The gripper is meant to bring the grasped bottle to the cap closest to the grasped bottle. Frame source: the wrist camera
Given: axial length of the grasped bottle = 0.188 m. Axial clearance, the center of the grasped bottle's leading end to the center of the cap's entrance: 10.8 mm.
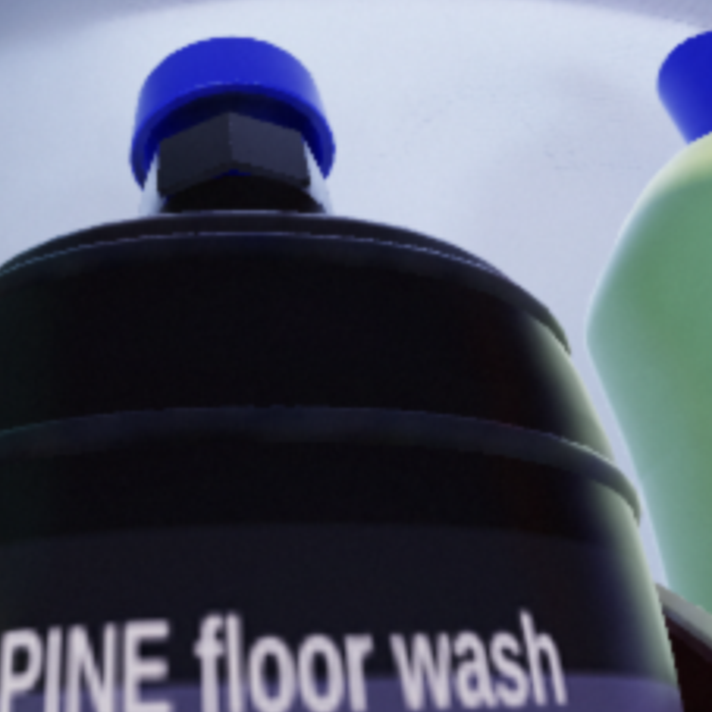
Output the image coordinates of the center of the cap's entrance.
(232, 160)
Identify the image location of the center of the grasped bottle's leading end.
(233, 188)
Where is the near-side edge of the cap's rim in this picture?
(227, 91)
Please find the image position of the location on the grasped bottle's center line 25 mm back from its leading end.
(240, 297)
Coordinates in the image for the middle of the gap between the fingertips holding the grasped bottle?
(270, 690)
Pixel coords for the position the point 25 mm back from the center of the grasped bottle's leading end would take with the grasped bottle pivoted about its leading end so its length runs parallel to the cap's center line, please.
(243, 317)
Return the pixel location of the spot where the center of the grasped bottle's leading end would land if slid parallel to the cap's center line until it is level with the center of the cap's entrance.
(230, 145)
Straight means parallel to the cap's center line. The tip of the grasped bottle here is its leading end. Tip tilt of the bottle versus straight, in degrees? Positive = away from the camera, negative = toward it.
+9.0°
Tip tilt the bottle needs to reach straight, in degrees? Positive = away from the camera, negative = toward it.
-9.0°
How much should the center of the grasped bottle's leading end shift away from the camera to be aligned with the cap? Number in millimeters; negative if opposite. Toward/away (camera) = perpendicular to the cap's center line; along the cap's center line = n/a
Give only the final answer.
3.4
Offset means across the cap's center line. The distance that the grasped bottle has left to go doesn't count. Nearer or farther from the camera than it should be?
nearer
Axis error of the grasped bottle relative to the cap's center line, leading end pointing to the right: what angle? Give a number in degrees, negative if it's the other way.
0.5
